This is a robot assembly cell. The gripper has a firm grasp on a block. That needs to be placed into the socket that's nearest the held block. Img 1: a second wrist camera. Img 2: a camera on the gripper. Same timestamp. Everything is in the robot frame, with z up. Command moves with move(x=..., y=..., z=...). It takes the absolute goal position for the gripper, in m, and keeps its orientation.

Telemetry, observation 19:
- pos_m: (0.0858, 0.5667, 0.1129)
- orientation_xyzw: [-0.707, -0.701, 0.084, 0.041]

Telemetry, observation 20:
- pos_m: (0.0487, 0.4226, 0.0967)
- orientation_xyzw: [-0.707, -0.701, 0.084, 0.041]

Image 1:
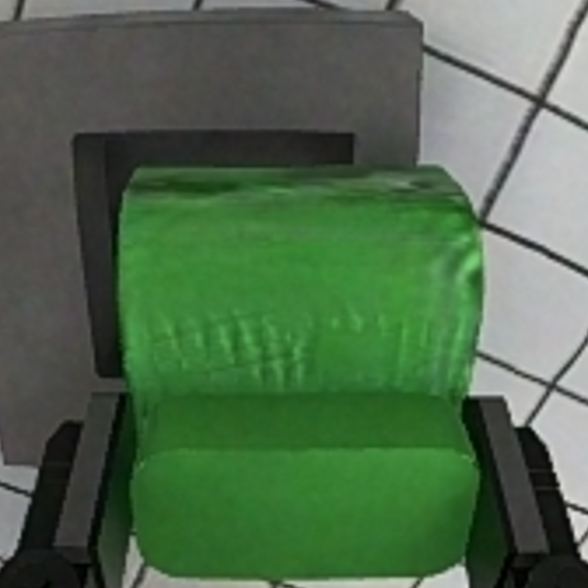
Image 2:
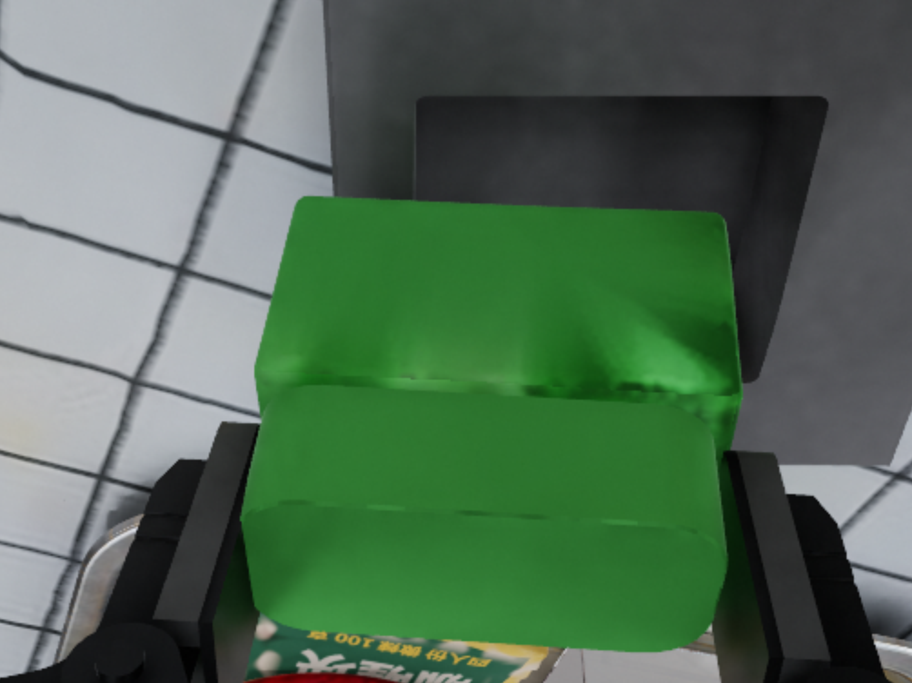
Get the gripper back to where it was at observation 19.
move(x=0.0858, y=0.5667, z=0.1129)
